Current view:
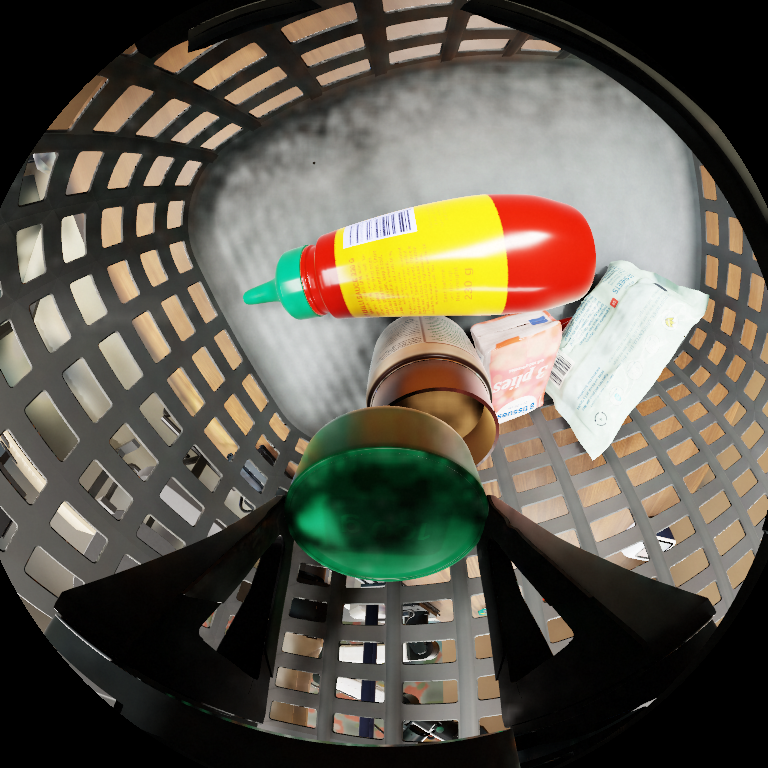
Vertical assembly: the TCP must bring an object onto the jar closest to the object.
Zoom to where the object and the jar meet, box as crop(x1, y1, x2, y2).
crop(200, 330, 530, 660)
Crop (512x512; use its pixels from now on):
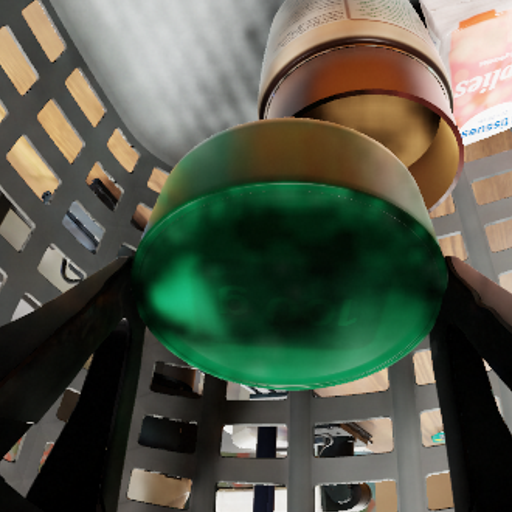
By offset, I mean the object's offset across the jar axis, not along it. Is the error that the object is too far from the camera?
No
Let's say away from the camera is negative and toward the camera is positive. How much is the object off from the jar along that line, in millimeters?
+2.0 mm
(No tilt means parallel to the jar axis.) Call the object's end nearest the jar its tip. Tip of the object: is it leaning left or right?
Left.
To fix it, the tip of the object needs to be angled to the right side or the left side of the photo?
It needs to be angled to the right side.
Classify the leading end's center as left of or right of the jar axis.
left
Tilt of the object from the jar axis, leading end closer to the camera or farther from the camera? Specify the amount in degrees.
12° farther
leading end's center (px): (290, 239)
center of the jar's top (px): (364, 174)
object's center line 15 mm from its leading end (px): (289, 282)
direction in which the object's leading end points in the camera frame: [0.02, -0.36, 0.93]
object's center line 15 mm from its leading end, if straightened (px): (288, 291)
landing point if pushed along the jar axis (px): (292, 173)
